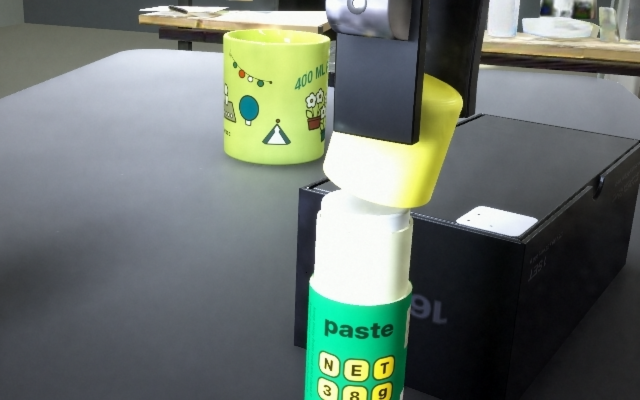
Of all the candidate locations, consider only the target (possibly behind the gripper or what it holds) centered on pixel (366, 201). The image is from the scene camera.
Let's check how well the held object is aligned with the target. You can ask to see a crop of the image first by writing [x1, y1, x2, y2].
[270, 60, 440, 230]
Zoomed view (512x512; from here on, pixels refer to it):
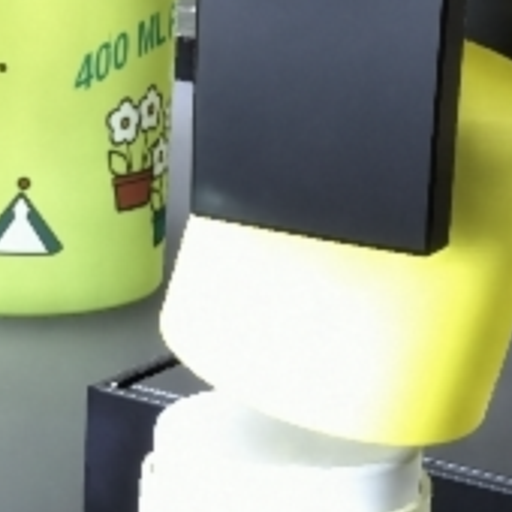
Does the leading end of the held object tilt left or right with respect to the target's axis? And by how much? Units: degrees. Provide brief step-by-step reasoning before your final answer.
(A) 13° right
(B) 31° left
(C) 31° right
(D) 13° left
Leading end at (322, 363)
10 mm back along its center line: (354, 265)
If it were straight, that would be at (329, 257)
The difference has a component of 24.7 px right
At about 11.17 px/mm, that's 24.7 / 11.17 = 2.2 mm
Its back end leans asin(2.2 / 10) = 13° that way, so its leading end points left
Answer: D
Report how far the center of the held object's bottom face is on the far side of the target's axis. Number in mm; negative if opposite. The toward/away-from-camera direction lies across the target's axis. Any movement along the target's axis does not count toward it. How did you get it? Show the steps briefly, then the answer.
Leading end at (322, 363), target at (289, 424)
Gap along the axis ≈ 6.3 mm
Pushed straight on, it lands at (317, 429)
Its miss has a component of 2.7 px towards the camera
Scale that way ≈ 3.47 px/mm
Offset = 2.7 / 3.47 = 0.8 mm
Answer: -0.8
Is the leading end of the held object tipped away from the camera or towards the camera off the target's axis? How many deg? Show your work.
If it were straight, the held object would be seen about 73° from end-on
It's seen about 68° from end-on
Its back end leans 73 - 68 = 5° towards the camera, so its leading end points away from the camera
Answer: Away, 5°
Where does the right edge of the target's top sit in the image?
(425, 434)
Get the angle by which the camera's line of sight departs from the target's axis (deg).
71°
